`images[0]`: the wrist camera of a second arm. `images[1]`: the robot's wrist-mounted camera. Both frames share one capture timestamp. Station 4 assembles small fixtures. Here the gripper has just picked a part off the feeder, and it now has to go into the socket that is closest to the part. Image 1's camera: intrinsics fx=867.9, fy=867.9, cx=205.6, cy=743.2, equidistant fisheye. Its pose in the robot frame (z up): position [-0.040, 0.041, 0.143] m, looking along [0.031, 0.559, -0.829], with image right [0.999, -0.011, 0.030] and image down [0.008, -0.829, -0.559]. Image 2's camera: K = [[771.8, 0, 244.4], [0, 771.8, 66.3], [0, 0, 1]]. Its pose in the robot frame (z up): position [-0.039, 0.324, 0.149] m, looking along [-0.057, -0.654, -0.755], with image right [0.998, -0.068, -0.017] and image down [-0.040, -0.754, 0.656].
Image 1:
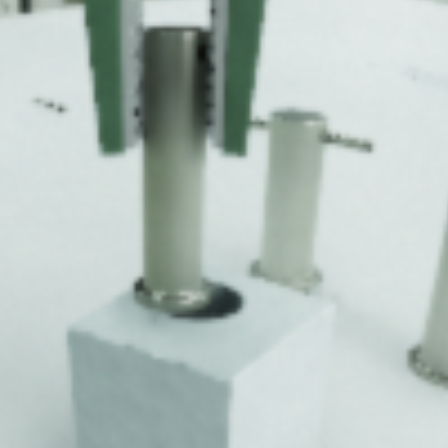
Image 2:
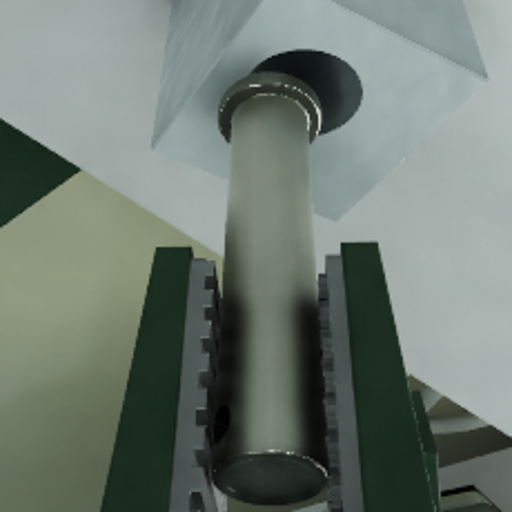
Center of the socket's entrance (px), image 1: [198, 299]
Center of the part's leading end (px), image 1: [172, 297]
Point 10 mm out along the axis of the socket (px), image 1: [199, 262]
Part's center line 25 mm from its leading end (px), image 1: [173, 198]
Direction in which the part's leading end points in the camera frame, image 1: [-0.02, 0.61, 0.80]
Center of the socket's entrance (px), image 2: [302, 95]
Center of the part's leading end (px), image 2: [269, 110]
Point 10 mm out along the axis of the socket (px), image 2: [304, 136]
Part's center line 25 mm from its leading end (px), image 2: [269, 217]
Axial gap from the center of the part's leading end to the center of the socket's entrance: 1 mm
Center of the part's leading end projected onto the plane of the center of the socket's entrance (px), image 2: [269, 105]
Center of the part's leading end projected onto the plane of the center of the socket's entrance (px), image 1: [172, 303]
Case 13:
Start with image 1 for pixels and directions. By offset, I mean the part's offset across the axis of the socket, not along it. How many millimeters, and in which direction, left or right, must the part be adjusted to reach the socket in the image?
6 mm, right
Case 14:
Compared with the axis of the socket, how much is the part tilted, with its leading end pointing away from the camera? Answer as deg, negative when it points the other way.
-3
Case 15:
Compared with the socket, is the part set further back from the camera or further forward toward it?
Further forward
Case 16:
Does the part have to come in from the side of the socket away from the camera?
No
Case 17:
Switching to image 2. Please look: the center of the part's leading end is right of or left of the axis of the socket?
Left
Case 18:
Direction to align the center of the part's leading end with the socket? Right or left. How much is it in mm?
6 mm right
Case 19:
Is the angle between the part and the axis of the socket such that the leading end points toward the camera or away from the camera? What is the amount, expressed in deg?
3° away
